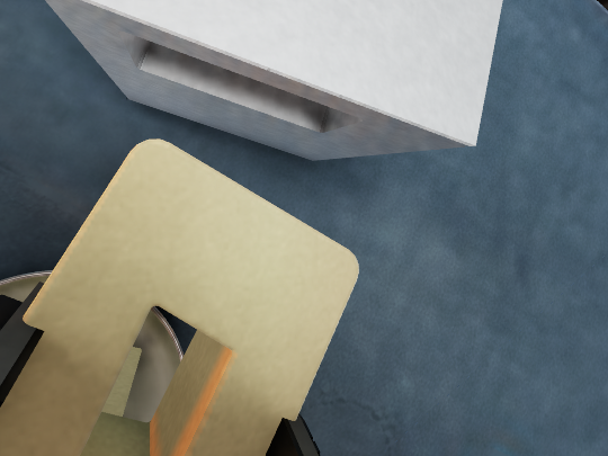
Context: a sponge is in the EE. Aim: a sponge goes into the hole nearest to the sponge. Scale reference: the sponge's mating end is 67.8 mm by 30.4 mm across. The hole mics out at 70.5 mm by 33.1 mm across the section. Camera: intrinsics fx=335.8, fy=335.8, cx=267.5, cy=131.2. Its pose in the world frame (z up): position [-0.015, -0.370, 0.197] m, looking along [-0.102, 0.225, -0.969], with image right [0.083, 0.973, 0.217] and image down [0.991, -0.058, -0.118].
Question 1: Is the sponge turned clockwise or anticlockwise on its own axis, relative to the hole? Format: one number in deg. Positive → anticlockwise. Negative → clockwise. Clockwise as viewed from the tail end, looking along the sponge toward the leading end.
-8
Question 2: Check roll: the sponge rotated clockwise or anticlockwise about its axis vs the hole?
clockwise
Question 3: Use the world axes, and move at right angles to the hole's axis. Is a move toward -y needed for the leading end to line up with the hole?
yes
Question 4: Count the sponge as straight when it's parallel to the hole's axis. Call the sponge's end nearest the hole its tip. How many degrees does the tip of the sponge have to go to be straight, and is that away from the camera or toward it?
2°, toward the camera
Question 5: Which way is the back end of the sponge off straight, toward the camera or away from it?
Toward the camera, by 2°.
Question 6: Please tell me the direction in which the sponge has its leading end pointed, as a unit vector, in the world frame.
[-0.81, 0.58, 0.00]
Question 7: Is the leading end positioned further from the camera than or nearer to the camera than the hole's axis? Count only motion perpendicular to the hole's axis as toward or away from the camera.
nearer
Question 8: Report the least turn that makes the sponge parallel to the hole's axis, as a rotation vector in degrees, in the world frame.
[0, 0, 14]
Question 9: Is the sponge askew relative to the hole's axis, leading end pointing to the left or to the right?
right
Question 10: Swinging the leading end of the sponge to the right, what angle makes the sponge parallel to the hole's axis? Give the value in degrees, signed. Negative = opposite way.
-14
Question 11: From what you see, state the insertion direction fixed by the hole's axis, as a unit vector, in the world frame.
[-0.93, 0.37, 0.00]
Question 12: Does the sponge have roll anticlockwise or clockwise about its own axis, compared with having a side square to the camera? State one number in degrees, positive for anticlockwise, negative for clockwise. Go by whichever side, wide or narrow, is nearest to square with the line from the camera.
-19
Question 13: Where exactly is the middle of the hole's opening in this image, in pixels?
(240, 92)
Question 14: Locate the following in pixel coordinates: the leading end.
(253, 193)
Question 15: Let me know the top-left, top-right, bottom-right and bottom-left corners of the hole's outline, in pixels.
(116, 28), (365, 120), (321, 133), (137, 68)
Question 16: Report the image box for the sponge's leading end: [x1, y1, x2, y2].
[157, 133, 363, 258]
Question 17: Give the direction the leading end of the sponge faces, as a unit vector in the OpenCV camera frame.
[0.50, -0.84, 0.22]
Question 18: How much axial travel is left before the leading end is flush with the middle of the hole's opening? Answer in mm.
29 mm
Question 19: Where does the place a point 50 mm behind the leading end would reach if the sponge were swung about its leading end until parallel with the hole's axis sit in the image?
(196, 381)
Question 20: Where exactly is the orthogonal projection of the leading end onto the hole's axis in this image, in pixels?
(211, 180)
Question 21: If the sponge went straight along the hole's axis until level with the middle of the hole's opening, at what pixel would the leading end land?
(281, 99)
